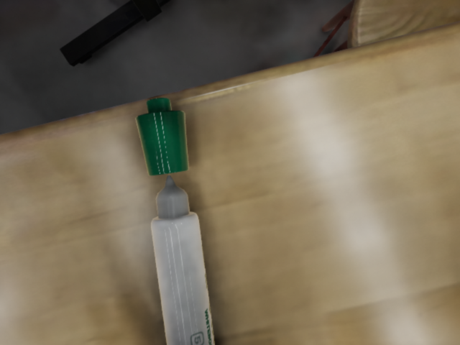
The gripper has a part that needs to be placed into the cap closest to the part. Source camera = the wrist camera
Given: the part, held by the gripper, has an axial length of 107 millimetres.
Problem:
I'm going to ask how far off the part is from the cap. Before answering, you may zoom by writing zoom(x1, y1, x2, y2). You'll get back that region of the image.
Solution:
zoom(130, 160, 270, 300)
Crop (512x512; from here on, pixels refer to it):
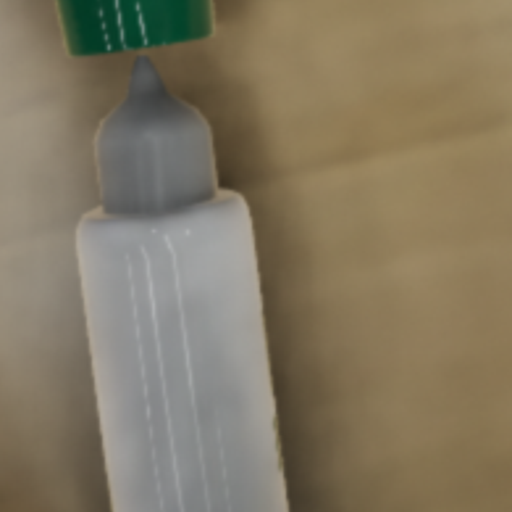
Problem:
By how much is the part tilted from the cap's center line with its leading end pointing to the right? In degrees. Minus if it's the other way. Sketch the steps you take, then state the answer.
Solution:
Leading end at (141, 55)
30 mm back along its center line: (179, 348)
If it were straight, that would be at (185, 346)
The difference has a component of 5.3 px to the left
At about 9.93 px/mm, that's 5.3 / 9.93 = 0.5 mm
Its tail end leans asin(0.5 / 30) = 1° that way, so its leading end points to the right
Answer: 1
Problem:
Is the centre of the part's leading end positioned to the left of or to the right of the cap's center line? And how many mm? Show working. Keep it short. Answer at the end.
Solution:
Leading end at (141, 55), cap at (142, 46)
Gap along the axis ≈ 0.9 mm
Pushed straight in, it lands at (140, 47)
Its miss has a component of 1.7 px to the left
Scale that way ≈ 9.96 px/mm
Offset = 1.7 / 9.96 = 0.2 mm
Answer: Left, 0.2 mm
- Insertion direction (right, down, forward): [-0.14, -0.99, -0.05]
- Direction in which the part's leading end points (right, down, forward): [-0.12, -0.99, -0.04]
